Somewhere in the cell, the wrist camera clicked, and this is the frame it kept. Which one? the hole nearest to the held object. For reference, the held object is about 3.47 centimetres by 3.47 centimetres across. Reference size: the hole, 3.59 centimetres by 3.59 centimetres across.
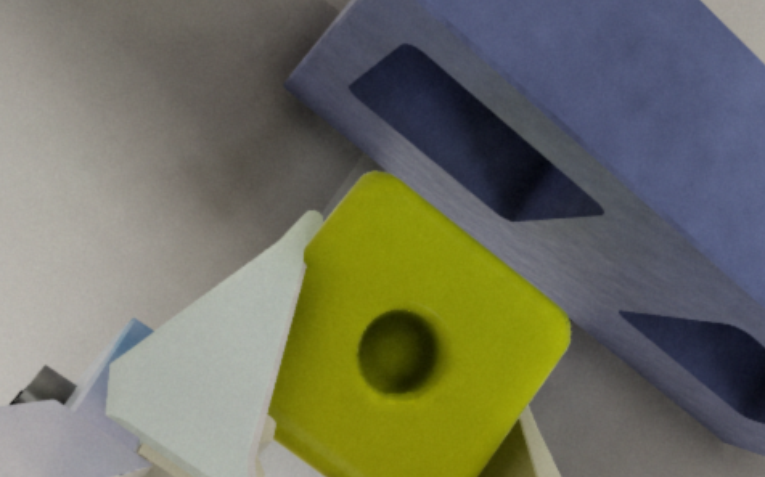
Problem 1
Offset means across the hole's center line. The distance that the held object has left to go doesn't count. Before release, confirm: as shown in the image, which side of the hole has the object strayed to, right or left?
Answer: Right
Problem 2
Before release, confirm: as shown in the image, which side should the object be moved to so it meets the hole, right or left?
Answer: Left
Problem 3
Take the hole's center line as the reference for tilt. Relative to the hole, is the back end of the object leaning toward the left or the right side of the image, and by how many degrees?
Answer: Toward the left side, 2 degrees
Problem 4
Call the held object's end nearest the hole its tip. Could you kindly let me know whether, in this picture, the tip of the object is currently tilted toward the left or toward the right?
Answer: The tip is tilted toward the right.
